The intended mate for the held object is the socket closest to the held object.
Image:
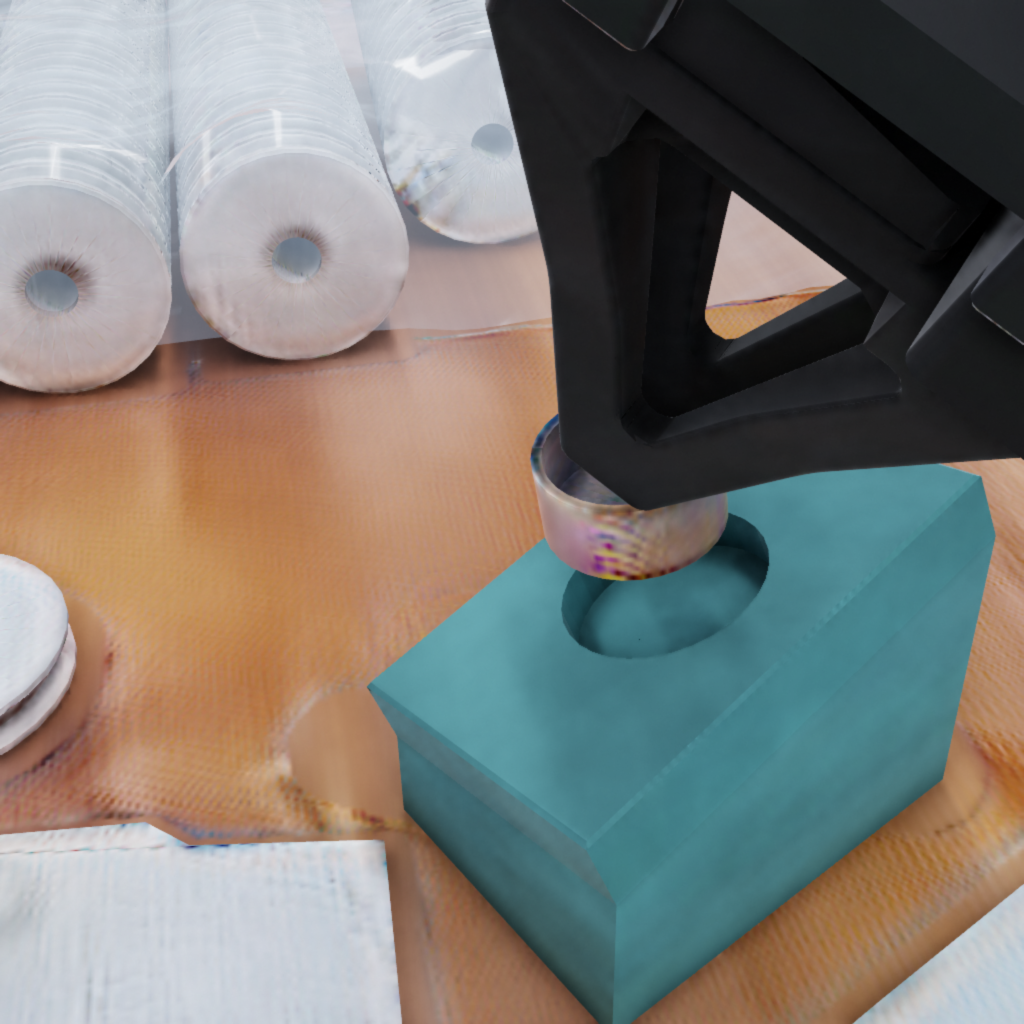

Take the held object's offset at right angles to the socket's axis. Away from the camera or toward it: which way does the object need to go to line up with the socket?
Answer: toward
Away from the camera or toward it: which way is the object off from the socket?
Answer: away
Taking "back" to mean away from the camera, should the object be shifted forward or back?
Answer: forward
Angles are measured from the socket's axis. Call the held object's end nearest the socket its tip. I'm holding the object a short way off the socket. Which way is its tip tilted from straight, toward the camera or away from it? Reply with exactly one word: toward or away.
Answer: away
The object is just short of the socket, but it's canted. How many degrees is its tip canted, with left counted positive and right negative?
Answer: +11°
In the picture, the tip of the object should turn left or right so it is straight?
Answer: right
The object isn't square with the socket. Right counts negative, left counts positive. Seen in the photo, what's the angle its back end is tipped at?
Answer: -11°
